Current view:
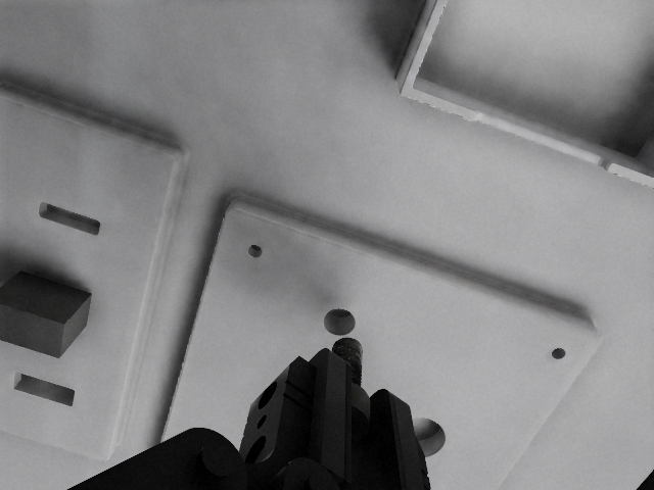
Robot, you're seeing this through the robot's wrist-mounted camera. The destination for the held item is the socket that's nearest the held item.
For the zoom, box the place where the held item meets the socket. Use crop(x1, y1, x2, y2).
crop(300, 270, 410, 380)
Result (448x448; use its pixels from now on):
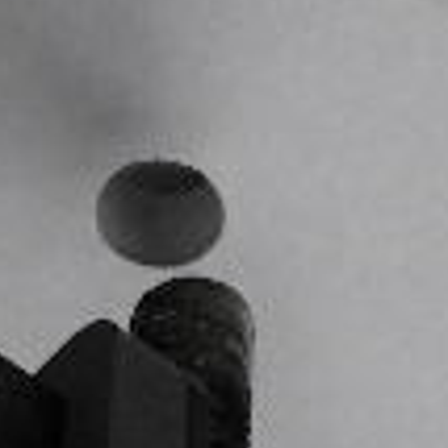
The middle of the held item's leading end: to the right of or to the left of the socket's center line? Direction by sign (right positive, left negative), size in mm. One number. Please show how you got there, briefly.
Leading end at (192, 324), socket at (158, 215)
Gap along the axis ≈ 10.2 mm
Pushed straight in, it lands at (198, 236)
Its miss has a component of 41.4 px right
Scale that way ≈ 14.31 px/mm
Offset = 41.4 / 14.31 = 2.9 mm
=> +2.9
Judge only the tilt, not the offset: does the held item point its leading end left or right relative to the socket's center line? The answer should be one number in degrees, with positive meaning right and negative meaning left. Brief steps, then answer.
Leading end at (192, 324)
10 mm back along its center line: (184, 421)
If it were straight, that would be at (185, 421)
The difference has a component of 0.8 px left
At about 16.16 px/mm, that's 0.8 / 16.16 = 0.0 mm
Its tail end leans asin(0.0 / 10) = 0° that way
=> 0
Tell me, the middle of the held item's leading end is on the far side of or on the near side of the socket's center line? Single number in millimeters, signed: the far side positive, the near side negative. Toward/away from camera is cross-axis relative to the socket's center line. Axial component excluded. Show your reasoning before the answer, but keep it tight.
Leading end at (192, 324), socket at (158, 215)
Gap along the axis ≈ 10.2 mm
Pushed straight in, it lands at (198, 236)
Its miss has a component of 17.5 px to the far side
Scale that way ≈ 11.81 px/mm
Offset = 17.5 / 11.81 = 1.5 mm
=> +1.5
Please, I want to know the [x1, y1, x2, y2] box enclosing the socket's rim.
[95, 161, 222, 267]
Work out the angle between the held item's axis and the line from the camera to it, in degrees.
37
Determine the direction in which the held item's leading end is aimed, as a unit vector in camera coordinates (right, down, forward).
[0.08, -0.44, 0.90]
